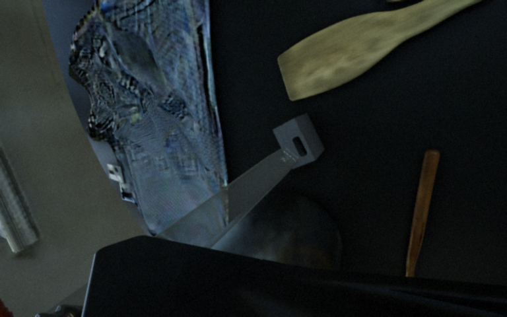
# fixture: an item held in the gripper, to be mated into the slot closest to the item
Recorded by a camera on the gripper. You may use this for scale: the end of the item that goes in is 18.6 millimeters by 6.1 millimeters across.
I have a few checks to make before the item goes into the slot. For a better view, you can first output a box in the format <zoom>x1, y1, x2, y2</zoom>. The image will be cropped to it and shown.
<zoom>230, 120, 330, 220</zoom>
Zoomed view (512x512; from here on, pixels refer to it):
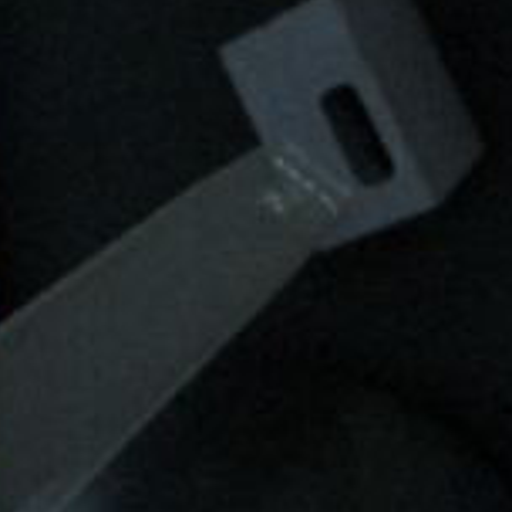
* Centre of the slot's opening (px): [357, 136]
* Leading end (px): [310, 175]
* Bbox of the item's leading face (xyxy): [266, 137, 355, 213]
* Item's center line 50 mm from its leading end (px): [210, 255]
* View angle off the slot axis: 22°
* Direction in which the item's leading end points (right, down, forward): [0.41, -0.23, 0.88]
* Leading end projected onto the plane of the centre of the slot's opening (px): [344, 148]

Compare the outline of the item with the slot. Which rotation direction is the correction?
Clockwise

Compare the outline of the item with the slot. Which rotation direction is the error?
Counterclockwise

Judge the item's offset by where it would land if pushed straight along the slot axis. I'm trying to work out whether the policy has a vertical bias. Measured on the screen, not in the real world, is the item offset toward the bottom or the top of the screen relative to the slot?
Bottom

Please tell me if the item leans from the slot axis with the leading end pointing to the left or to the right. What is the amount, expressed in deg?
Left, 4°

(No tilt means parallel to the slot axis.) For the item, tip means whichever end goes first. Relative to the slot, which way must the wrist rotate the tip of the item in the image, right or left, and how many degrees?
Right, 4 degrees

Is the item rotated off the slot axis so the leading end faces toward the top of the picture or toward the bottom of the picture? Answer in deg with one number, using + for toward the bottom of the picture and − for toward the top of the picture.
4

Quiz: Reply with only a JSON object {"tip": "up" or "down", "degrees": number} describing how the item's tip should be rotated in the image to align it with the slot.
{"tip": "up", "degrees": 4}
